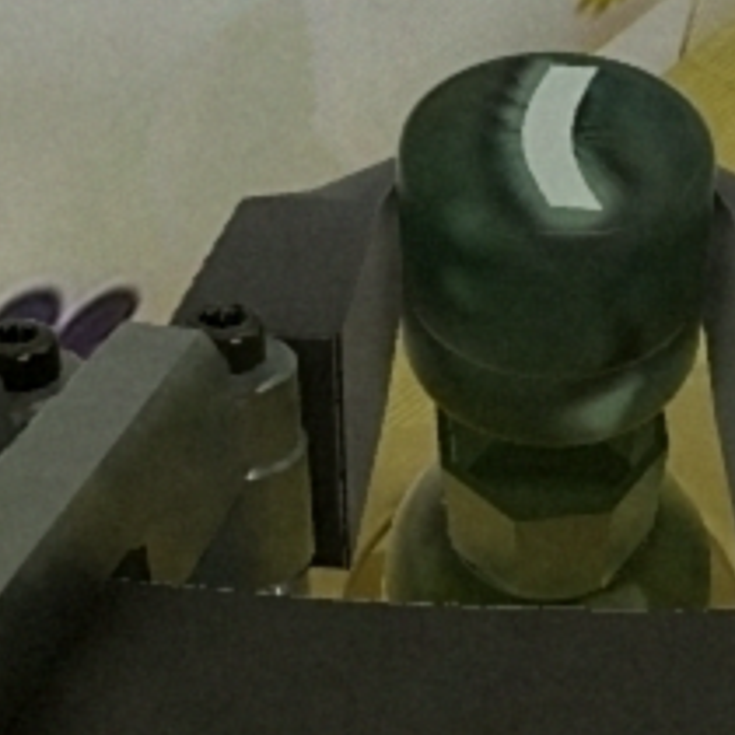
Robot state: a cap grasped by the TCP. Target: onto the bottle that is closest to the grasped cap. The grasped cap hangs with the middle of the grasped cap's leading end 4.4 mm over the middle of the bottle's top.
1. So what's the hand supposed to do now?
Swing the cap's top 15° to the near side, pivoting on its lower end. Move the cap 6.3 mm to the near side. Then slide it straight on.
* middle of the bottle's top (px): (549, 413)
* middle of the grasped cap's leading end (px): (550, 343)
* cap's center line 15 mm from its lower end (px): (553, 240)
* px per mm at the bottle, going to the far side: 8.2
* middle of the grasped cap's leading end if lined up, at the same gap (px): (549, 394)
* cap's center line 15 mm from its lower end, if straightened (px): (550, 269)
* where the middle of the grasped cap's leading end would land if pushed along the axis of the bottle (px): (549, 362)
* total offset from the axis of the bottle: 6.3 mm
